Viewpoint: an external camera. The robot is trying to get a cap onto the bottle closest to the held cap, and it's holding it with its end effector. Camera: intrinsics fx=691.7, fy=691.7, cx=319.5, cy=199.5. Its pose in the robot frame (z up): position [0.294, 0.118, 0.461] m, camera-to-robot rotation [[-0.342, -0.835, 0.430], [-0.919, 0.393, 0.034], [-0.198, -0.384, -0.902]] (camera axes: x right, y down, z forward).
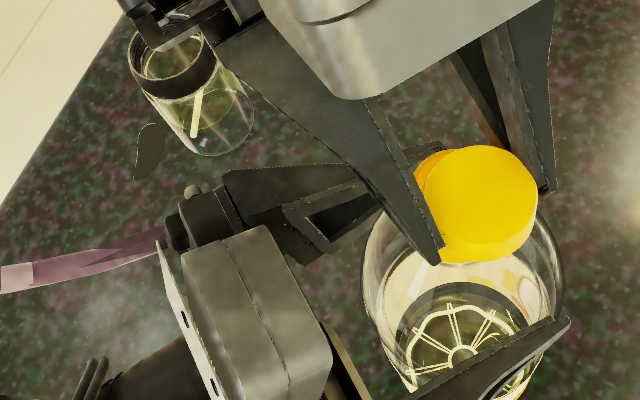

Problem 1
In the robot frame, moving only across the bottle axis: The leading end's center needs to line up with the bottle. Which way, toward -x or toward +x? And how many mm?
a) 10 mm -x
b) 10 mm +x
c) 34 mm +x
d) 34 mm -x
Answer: b
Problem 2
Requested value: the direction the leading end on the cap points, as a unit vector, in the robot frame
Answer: [-0.01, 0.00, -1.00]
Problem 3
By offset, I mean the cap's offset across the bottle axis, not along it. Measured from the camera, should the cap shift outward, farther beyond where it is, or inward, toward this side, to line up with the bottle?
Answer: Outward
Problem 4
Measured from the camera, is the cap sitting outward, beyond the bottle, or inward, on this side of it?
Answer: Inward
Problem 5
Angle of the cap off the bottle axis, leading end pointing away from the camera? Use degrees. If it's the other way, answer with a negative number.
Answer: -1
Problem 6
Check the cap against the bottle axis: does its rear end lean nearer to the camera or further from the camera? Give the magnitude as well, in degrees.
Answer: 1 degree further
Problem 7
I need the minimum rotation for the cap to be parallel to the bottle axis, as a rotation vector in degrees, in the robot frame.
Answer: [0, -1, 0]
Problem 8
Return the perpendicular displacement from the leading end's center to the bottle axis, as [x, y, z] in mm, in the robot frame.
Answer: [10.3, 2.9, 0.0]
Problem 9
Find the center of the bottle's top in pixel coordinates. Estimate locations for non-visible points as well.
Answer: (454, 187)
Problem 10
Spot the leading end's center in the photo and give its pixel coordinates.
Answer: (479, 211)
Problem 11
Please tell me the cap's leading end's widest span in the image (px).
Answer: 109
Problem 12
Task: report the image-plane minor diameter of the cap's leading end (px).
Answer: 98
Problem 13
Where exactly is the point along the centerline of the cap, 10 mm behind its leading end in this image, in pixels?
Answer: (479, 196)
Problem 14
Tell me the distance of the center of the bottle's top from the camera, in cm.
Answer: 19.9 cm
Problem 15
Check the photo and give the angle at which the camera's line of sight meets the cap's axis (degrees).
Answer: 22
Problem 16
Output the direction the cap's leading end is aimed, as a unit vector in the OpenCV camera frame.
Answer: [0.20, 0.39, 0.90]
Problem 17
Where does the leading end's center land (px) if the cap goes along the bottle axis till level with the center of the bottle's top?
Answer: (479, 214)
